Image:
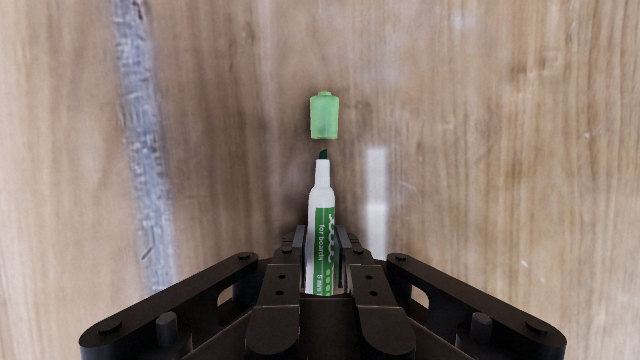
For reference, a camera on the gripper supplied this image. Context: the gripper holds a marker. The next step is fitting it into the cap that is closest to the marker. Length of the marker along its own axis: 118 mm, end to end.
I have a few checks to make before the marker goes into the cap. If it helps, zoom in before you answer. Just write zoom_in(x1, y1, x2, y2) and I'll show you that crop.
zoom_in(280, 100, 380, 200)
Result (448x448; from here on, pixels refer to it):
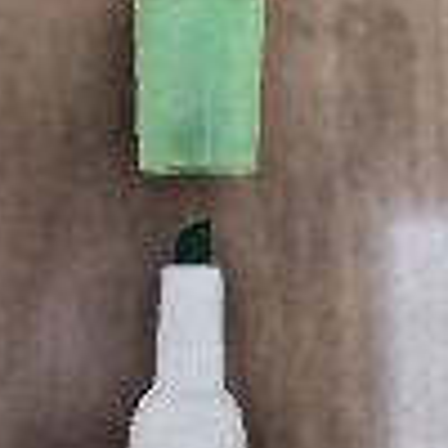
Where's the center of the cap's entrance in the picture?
[197, 170]
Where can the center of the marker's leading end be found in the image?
[199, 218]
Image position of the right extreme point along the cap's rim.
[233, 170]
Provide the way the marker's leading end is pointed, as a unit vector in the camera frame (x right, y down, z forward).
[0.03, -1.00, -0.08]
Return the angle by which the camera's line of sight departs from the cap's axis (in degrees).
85.3°
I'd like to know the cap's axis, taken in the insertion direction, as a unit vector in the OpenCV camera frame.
[0.01, -1.00, -0.09]
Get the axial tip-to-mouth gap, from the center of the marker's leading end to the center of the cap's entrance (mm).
6 mm
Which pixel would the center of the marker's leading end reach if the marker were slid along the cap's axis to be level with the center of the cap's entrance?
[200, 171]
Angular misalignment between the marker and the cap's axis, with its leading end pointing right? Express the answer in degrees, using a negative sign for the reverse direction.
0.7
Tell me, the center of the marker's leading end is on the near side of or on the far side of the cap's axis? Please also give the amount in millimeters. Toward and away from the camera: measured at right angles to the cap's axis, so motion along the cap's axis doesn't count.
Can't tell exactly from this view: probably between 15 mm to the near side and 15 mm to the far side. I'd look again from closer, or from another side.
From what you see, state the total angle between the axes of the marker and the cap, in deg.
1.1°
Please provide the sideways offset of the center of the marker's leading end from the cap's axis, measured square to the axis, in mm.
2 mm
